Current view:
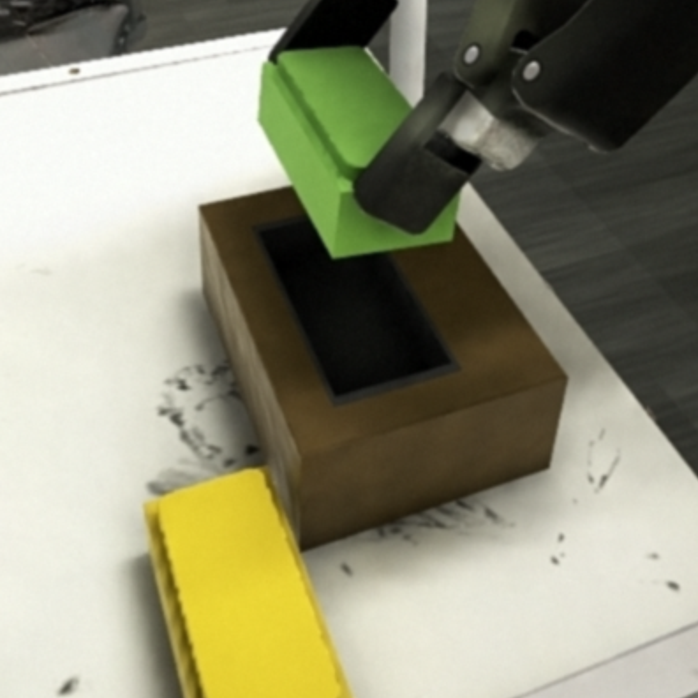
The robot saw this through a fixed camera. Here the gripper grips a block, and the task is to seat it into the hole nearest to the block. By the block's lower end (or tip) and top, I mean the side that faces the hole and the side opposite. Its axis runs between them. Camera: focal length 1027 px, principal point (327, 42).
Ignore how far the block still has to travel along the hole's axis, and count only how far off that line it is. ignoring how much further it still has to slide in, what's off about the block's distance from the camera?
it's too far
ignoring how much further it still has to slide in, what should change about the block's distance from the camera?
make it closer
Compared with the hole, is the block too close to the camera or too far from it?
Too far
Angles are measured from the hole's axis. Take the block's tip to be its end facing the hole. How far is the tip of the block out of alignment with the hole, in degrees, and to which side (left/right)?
4 degrees, left
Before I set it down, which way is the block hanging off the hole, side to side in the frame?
Left
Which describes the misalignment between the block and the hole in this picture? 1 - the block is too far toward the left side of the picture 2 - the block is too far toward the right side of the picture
1
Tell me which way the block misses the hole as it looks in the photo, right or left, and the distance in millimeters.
Left, 2 millimeters
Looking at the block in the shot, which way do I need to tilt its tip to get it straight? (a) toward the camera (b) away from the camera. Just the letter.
b
